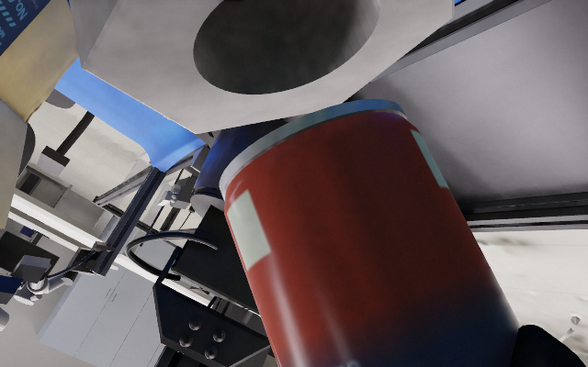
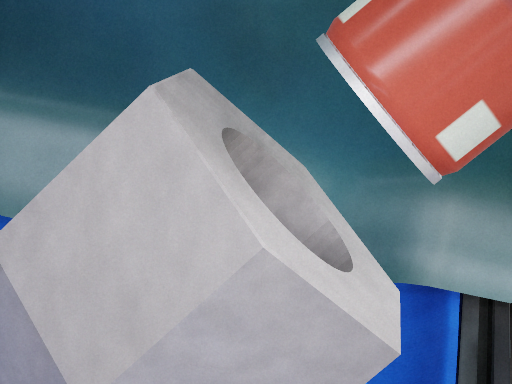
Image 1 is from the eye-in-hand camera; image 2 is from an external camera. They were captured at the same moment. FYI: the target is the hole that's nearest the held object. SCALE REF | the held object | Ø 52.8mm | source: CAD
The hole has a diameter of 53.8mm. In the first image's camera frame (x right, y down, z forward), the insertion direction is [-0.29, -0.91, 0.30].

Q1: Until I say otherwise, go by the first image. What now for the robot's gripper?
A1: Tilt the held object's rear end 5 degrees to the left, pivoting on its leading end. Shift the held object 4 mm to the right and 1 mm nearer to the camera. Then push it straight in.
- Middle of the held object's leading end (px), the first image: [312, 156]
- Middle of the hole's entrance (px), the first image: [288, 41]
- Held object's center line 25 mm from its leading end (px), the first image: [351, 245]
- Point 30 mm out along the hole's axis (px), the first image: [321, 135]
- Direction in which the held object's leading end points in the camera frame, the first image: [-0.36, -0.88, 0.30]
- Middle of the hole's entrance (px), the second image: [288, 198]
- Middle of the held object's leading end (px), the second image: [375, 111]
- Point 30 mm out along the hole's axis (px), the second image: [367, 127]
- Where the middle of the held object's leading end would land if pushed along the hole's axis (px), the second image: [282, 195]
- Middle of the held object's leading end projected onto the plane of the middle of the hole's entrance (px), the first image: [276, 46]
